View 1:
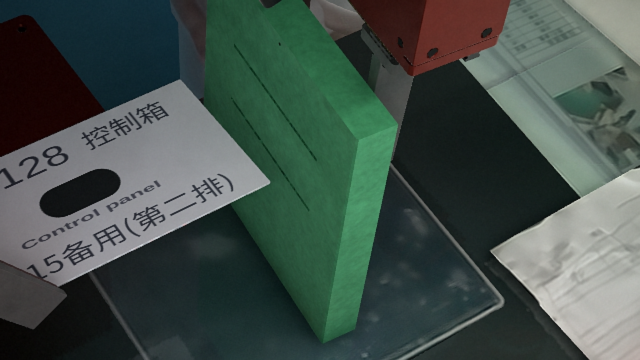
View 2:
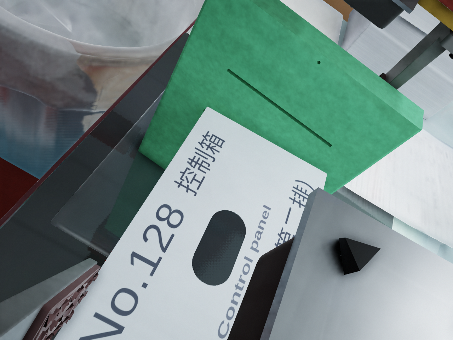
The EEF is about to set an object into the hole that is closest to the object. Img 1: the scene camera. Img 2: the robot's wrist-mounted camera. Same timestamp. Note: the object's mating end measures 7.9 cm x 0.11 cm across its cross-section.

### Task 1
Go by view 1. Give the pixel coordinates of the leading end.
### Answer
(224, 129)

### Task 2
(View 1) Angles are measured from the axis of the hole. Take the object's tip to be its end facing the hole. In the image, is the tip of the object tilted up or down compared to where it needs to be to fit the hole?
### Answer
up

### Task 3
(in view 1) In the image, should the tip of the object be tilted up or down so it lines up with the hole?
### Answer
down

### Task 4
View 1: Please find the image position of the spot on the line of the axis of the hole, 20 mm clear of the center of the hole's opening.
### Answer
(236, 114)

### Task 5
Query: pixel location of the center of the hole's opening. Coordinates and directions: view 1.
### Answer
(274, 100)

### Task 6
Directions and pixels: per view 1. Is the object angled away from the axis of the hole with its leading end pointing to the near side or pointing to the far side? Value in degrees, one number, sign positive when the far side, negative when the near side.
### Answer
+2

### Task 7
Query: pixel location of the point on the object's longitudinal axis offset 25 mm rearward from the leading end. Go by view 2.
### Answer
(254, 170)

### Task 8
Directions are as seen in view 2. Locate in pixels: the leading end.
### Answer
(267, 140)

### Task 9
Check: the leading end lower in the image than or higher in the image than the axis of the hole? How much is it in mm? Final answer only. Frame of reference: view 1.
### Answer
4.2 mm lower

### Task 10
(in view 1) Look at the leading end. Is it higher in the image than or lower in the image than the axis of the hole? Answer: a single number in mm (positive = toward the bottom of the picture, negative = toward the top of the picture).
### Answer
+4.2

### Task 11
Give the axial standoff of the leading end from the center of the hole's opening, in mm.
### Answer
28.1

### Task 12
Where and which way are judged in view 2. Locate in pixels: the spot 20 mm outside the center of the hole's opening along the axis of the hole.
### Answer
(269, 126)

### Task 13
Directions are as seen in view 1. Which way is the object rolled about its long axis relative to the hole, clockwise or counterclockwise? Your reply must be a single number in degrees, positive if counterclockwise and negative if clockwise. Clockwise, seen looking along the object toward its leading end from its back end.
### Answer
+5

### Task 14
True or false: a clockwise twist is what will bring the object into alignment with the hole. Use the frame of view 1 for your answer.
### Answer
True

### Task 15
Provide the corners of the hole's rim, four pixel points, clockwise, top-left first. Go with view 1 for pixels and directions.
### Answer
(234, 43), (316, 158), (316, 161), (234, 46)

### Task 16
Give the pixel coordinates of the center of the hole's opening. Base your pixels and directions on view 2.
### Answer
(279, 108)

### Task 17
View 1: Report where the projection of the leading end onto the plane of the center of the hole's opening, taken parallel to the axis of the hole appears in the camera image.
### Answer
(277, 109)

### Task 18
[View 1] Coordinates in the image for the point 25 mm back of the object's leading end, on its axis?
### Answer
(177, 150)

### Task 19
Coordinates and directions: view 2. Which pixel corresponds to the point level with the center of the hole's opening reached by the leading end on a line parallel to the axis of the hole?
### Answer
(282, 114)
